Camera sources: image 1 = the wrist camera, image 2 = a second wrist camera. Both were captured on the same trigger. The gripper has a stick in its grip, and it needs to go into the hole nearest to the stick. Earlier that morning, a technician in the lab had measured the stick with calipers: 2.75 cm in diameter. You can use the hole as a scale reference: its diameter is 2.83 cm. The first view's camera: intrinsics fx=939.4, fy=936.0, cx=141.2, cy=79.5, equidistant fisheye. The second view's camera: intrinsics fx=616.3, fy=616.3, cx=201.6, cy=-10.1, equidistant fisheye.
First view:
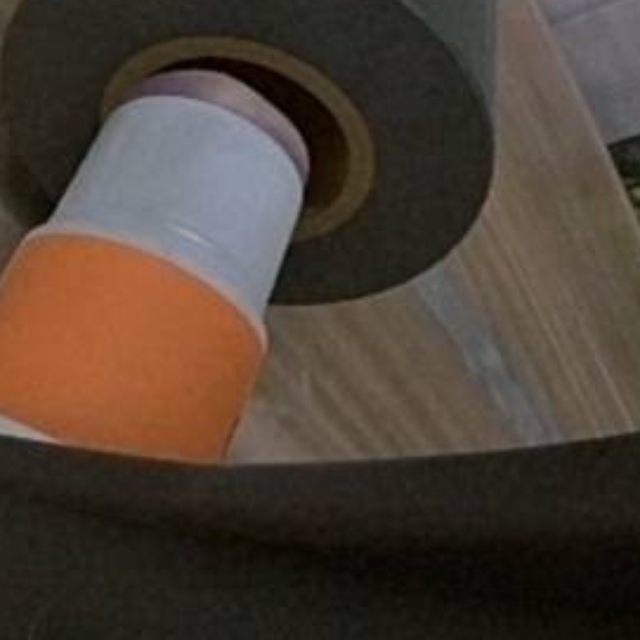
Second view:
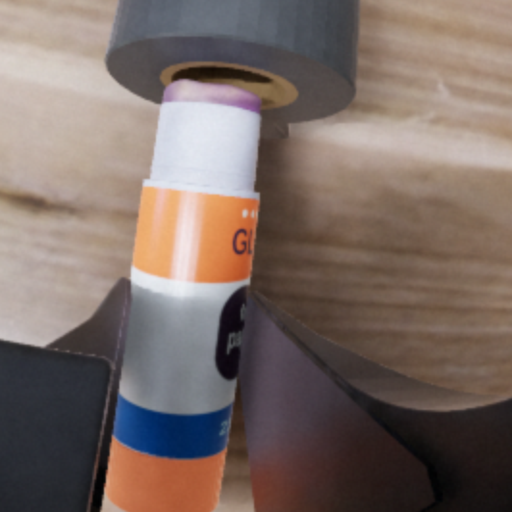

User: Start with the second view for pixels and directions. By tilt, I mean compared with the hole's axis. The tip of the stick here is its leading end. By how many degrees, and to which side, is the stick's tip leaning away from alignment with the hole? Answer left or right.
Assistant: 1.7 degrees, left

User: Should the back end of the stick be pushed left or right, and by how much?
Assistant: Left, 1.7°

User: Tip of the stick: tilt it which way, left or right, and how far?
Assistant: 1.7° to the right

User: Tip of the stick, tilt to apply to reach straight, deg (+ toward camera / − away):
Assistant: -7.5°

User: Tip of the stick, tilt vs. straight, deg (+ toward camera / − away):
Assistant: 7.5°

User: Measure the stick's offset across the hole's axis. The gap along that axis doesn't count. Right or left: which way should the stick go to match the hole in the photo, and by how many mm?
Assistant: Right, 3.7 mm

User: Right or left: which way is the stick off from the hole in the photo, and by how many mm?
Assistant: Left, 3.7 mm

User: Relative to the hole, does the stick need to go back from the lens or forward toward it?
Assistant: Back from the lens, 0.8 mm.

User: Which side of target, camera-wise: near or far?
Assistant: Near.
